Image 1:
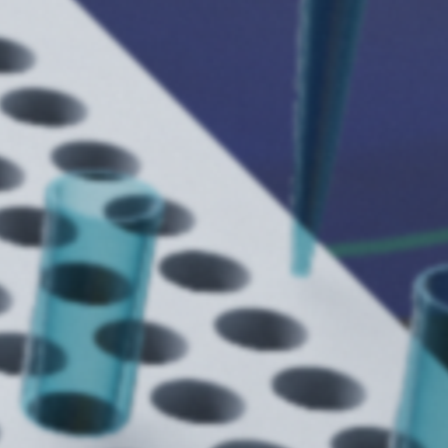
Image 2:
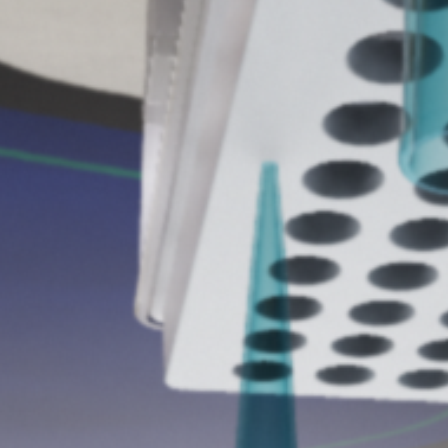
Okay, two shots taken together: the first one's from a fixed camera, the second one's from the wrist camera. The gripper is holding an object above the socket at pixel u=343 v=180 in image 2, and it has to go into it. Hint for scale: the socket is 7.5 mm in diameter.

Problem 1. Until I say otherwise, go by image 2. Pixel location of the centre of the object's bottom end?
(269, 164)
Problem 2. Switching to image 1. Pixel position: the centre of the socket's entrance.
(205, 271)
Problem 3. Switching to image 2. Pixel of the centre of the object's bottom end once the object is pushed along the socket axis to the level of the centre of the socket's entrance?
(269, 162)
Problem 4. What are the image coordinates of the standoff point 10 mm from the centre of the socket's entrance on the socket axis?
(344, 284)
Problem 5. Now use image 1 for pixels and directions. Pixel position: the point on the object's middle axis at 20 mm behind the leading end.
(327, 47)
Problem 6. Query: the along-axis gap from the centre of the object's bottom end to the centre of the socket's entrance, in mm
0 mm
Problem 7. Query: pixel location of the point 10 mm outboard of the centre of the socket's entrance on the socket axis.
(220, 160)
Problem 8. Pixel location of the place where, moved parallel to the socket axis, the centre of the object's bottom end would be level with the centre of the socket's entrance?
(299, 277)
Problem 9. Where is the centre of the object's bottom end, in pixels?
(300, 274)
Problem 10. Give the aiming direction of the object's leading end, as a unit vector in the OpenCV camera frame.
[-0.09, 0.92, 0.38]
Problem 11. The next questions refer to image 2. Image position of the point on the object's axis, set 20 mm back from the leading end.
(267, 383)
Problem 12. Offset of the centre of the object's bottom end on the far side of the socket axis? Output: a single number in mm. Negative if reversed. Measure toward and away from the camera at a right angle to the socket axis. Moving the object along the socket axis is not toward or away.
-4
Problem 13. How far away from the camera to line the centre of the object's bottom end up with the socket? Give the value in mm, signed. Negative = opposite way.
4
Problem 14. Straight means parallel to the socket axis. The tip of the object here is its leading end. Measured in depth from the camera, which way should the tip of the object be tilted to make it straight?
Away from the camera
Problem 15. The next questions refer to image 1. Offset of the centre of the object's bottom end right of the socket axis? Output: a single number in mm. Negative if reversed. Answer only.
8
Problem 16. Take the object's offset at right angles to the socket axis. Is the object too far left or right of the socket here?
right
